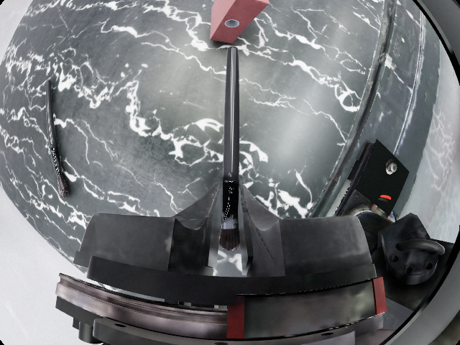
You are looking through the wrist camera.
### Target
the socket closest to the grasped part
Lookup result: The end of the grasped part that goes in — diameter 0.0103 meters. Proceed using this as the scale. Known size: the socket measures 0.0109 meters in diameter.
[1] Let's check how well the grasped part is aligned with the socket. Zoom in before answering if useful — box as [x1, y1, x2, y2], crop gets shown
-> [200, 0, 310, 110]
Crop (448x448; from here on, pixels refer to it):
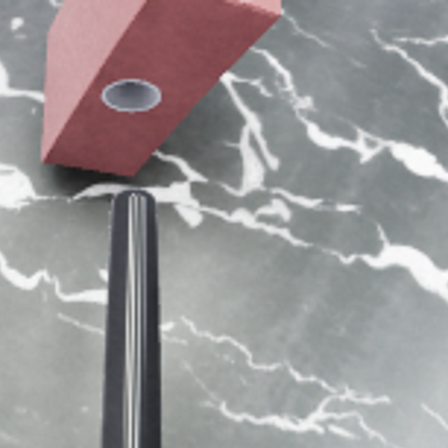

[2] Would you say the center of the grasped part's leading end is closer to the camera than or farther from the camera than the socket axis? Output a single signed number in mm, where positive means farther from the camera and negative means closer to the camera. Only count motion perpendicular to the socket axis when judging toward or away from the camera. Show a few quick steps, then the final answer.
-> Leading end at (134, 190), socket at (131, 96)
Gap along the axis ≈ 28.0 mm
Pushed straight in, it lands at (134, 83)
Its miss has a component of 12.8 px closer to the camera
Scale that way ≈ 2.57 px/mm
Offset = 12.8 / 2.57 = 5.0 mm
Final answer: -5.0

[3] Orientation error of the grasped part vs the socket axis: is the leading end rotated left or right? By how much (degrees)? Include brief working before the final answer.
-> Leading end at (134, 190)
30 mm back along its center line: (133, 327)
If it were straight, that would be at (134, 326)
The difference has a component of 0.8 px left
At about 5.35 px/mm, that's 0.8 / 5.35 = 0.1 mm
Its back end leans asin(0.1 / 30) = 0° that way
Final answer: 0°

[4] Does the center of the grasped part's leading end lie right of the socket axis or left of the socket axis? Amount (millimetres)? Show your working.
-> Leading end at (134, 190), socket at (131, 96)
Gap along the axis ≈ 28.0 mm
Pushed straight in, it lands at (134, 83)
Its miss has a component of 3.2 px right
Scale that way ≈ 4.79 px/mm
Offset = 3.2 / 4.79 = 0.7 mm
Final answer: right, 0.7 mm

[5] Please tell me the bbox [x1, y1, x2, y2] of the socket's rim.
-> [105, 82, 157, 109]

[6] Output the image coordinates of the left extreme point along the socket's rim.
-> (105, 96)

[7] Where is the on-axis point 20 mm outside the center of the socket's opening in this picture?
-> (131, 170)

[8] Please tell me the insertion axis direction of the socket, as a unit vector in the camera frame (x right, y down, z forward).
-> [0.01, -0.99, -0.13]

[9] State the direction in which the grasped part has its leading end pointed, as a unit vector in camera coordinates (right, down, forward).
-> [0.01, -0.99, -0.14]

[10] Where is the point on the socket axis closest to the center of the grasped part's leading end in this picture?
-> (131, 202)
